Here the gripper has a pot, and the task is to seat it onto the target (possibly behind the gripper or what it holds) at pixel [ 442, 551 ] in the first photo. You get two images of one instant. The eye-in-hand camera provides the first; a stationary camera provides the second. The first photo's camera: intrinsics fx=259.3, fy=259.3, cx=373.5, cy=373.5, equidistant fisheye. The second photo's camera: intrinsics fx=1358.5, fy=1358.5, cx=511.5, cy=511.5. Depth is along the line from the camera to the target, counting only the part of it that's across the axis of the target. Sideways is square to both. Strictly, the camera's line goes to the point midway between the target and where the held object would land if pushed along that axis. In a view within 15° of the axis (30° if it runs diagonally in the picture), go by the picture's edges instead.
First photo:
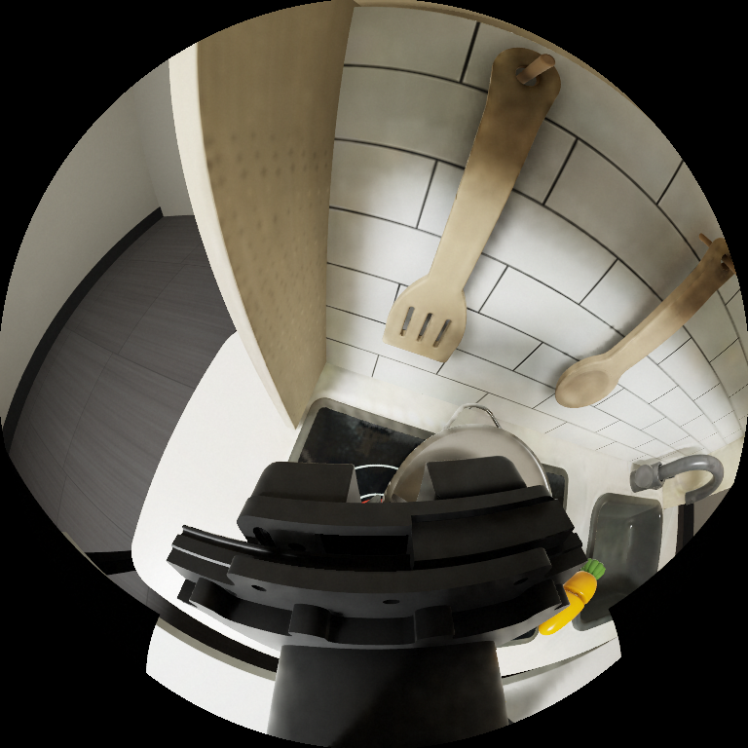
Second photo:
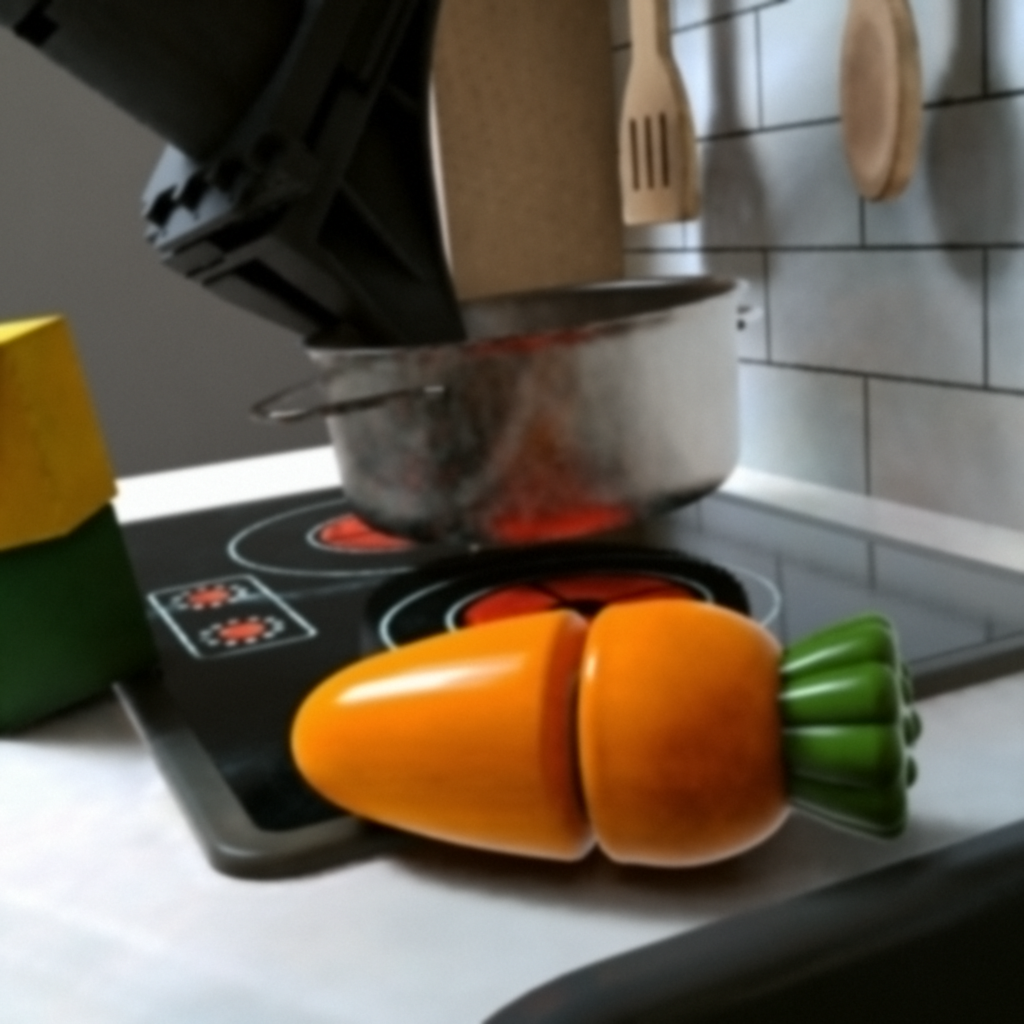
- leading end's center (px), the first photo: (447, 515)
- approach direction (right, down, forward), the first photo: [-0.14, 0.48, 0.87]
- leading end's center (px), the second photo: (545, 496)
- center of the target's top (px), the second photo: (465, 563)
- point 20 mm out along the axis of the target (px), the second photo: (458, 490)
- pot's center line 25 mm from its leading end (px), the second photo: (534, 408)
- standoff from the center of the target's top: 12.2 mm
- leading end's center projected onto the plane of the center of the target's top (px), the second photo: (549, 538)
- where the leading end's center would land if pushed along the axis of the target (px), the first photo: (441, 515)
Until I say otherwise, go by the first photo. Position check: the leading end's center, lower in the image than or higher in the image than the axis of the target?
higher
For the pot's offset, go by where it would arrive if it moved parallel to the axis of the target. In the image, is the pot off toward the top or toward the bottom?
Top
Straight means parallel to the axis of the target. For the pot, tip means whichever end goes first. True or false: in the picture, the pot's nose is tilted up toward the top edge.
True
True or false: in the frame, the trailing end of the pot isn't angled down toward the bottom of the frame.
False
